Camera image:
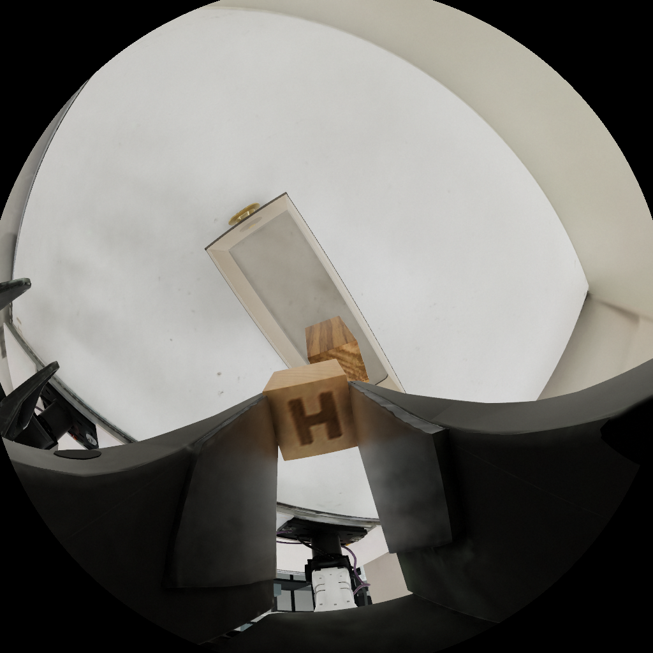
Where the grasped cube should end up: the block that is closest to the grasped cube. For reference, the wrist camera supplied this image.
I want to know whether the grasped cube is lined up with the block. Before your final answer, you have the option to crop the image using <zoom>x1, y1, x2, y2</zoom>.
<zoom>220, 320, 430, 530</zoom>
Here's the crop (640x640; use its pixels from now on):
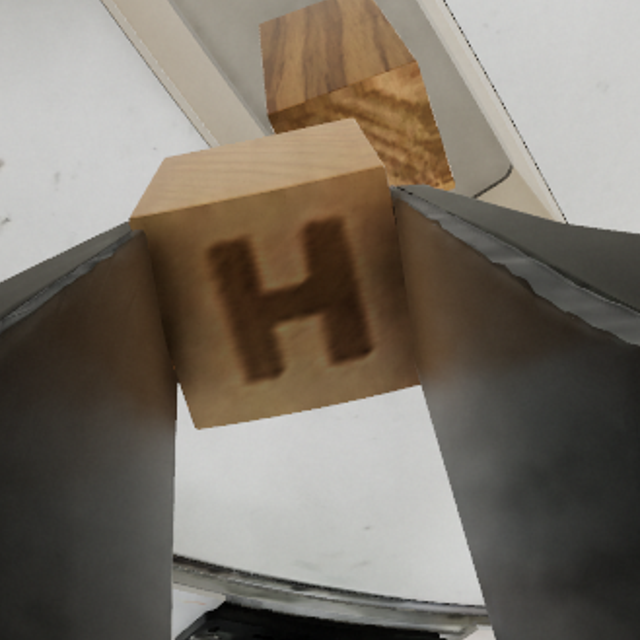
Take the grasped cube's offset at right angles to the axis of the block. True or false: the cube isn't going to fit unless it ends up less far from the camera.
False
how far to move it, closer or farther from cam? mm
farther, 5 mm
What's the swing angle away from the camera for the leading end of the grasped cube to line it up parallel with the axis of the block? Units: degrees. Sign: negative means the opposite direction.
-14
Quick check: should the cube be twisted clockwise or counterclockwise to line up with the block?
counterclockwise
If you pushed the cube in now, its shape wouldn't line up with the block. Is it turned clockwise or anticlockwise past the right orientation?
It's turned clockwise past it.
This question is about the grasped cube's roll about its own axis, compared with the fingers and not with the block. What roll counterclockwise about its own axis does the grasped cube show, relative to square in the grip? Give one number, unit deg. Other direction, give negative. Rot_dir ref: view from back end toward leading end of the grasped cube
6
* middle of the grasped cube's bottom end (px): [279, 228]
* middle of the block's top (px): [366, 154]
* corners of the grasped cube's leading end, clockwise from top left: [162, 156], [353, 116], [390, 290], [210, 328]
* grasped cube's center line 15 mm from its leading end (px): [281, 264]
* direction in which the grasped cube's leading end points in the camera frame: [-0.08, -0.05, 1.00]
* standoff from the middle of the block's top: 26 mm
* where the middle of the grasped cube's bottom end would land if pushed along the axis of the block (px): [271, 154]
